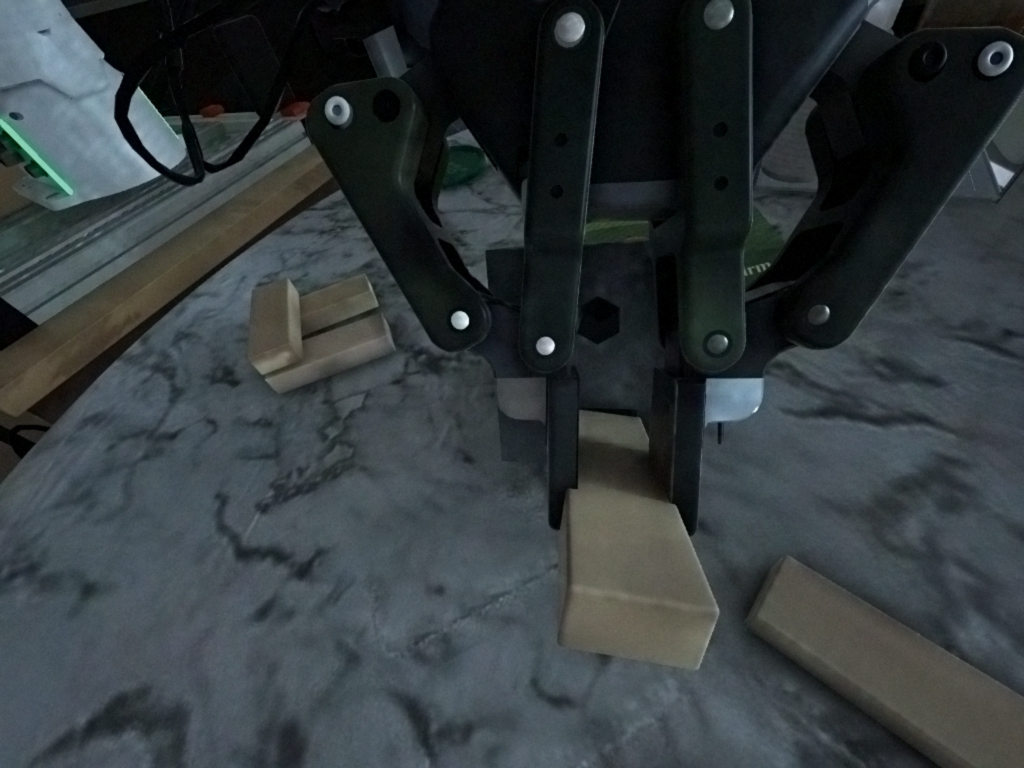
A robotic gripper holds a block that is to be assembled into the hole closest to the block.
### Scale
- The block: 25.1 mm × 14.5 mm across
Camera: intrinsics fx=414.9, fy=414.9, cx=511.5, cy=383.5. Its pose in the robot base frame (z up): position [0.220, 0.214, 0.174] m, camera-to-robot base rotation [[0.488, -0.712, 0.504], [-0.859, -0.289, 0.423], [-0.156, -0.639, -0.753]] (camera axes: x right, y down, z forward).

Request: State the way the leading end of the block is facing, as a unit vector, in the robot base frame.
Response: [0.77, 0.40, -0.50]
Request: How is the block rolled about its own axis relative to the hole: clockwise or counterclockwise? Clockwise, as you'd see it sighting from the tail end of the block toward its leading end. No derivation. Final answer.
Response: Clockwise
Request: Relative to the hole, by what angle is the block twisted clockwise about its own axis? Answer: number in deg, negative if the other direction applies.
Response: +9
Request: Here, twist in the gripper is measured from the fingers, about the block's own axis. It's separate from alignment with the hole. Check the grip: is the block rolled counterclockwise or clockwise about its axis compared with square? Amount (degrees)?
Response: Clockwise, 8 degrees
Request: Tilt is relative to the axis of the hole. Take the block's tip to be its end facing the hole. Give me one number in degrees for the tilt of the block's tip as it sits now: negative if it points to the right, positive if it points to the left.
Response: +6°
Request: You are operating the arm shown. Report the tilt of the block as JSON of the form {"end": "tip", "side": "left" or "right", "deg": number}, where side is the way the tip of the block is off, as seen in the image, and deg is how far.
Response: {"end": "tip", "side": "left", "deg": 6}
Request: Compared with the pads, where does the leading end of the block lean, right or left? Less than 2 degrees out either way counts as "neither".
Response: neither
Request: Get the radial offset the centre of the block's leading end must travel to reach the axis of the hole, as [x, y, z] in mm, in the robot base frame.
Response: [-0.3, 0.6, -0.1]
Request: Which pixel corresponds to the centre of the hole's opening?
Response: x=597, y=429
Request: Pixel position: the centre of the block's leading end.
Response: x=599, y=431
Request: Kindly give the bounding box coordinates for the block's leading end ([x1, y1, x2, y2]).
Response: [559, 406, 640, 454]
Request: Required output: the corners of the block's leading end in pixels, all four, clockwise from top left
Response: x=565, y=406, x=640, y=416, x=632, y=454, x=559, y=444
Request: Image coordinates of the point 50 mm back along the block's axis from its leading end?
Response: x=617, y=530
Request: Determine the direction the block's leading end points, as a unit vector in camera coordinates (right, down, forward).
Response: [0.11, -0.35, 0.93]
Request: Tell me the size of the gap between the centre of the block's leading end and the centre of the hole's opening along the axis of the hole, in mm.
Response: 1.7 mm
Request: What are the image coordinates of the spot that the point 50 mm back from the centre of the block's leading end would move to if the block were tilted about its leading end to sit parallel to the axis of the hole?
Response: x=592, y=525
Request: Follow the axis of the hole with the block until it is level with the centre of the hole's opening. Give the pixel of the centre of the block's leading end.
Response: x=599, y=428
